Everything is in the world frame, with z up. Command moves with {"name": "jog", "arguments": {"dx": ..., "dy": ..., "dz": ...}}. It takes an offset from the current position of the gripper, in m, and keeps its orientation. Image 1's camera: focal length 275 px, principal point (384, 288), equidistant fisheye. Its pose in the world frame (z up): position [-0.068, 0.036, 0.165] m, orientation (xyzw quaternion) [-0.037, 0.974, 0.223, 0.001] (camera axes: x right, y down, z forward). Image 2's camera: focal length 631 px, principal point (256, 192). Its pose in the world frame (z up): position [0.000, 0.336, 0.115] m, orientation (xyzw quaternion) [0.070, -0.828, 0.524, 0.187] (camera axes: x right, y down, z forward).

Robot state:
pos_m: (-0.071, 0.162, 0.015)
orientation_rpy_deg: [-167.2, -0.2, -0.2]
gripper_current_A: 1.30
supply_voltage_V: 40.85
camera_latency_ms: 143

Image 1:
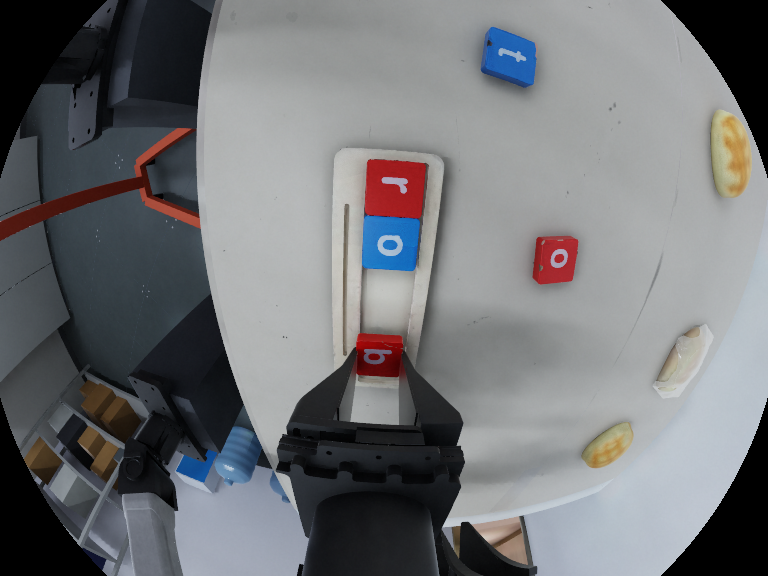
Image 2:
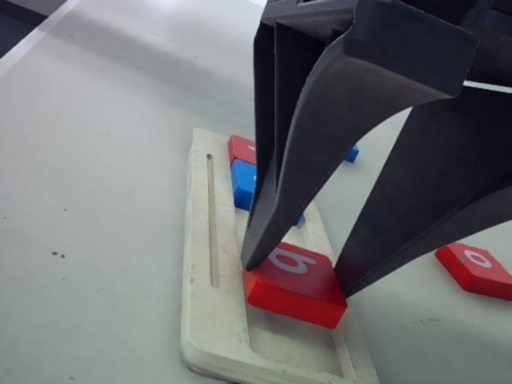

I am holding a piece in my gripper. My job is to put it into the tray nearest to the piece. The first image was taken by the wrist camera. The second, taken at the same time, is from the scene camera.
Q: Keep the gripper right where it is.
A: {"name": "jog", "arguments": {"dx": 0.000, "dy": 0.000, "dz": 0.000}}
